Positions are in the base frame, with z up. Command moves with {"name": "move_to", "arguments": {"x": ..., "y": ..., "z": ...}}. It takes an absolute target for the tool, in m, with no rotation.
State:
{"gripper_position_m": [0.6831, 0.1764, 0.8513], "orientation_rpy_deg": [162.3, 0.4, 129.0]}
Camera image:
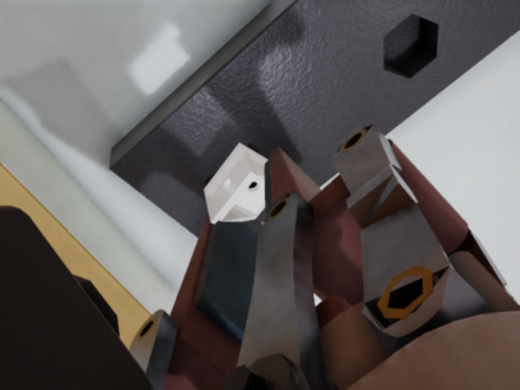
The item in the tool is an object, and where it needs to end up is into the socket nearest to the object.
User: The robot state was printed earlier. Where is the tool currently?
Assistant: [0.6831, 0.1764, 0.8513]

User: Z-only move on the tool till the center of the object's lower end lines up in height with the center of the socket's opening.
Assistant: {"name": "move_to", "arguments": {"x": 0.6831, "y": 0.1764, "z": 0.8468}}

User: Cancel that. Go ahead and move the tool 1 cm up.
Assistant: {"name": "move_to", "arguments": {"x": 0.6831, "y": 0.1764, "z": 0.8613}}
